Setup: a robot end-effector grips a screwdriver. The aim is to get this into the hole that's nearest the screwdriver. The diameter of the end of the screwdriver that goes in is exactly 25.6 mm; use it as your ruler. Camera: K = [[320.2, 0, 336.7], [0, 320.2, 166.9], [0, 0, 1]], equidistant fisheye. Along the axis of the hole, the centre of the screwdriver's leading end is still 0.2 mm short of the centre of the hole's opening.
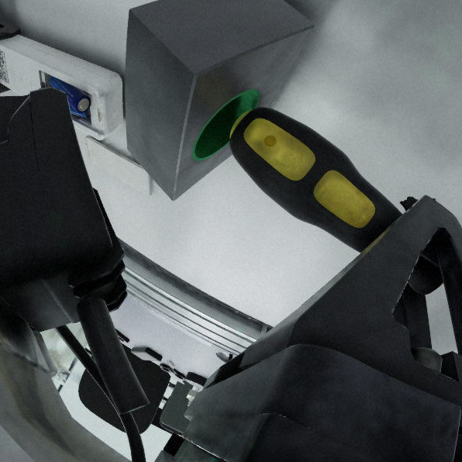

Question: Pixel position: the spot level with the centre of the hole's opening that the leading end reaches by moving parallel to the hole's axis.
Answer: [238, 121]
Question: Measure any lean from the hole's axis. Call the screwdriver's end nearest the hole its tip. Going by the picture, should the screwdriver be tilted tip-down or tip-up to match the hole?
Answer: tip-up
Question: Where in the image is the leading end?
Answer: [238, 121]
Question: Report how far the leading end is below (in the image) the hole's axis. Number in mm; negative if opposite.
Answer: -4
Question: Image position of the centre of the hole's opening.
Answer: [227, 126]
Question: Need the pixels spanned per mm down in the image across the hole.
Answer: 3.2
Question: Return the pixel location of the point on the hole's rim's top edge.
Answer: [257, 94]
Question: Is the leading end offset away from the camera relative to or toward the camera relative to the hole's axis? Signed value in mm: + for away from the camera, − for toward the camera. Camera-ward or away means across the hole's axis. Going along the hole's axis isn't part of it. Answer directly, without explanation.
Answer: 5
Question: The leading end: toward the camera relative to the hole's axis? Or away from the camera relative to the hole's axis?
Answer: away
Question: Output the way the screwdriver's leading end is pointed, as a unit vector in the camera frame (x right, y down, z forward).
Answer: [-0.79, -0.61, 0.00]
